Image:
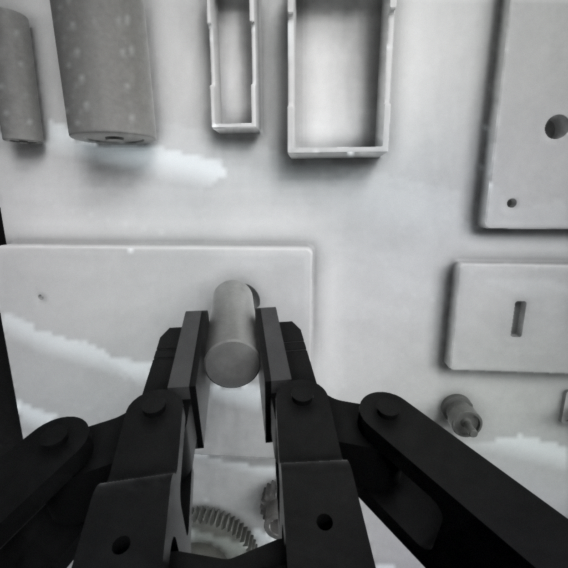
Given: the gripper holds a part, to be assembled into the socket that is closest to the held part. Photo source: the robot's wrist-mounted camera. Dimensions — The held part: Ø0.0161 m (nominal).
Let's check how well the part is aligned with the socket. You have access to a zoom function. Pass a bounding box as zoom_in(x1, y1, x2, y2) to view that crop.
zoom_in(90, 200, 280, 390)
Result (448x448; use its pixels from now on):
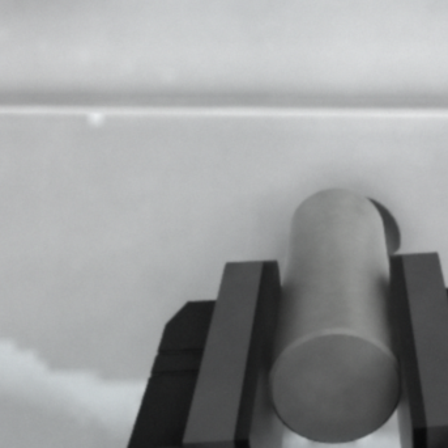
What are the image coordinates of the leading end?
x=336, y=231
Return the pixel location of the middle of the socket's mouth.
x=356, y=239
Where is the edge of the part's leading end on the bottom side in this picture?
x=338, y=273
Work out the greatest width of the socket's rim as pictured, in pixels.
88
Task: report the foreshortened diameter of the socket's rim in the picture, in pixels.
83
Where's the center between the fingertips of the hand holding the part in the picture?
x=336, y=341
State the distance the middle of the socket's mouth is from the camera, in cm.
16.9 cm
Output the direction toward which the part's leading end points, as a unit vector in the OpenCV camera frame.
[-0.13, -0.35, 0.93]
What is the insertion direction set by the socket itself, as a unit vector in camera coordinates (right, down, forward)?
[0.09, -0.22, 0.97]
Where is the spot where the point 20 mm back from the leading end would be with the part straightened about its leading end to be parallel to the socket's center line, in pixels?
x=307, y=266
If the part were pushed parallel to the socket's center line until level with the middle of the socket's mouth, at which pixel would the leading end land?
x=354, y=209
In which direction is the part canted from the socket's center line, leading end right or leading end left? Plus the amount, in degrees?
12.1° left
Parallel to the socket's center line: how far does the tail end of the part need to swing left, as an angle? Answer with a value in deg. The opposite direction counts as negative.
12.1
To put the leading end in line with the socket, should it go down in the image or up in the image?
Down
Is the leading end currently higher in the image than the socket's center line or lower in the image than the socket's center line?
Higher
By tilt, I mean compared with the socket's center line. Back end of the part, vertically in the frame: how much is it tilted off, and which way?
7.5°, down
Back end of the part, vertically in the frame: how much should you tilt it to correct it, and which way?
7.5°, up
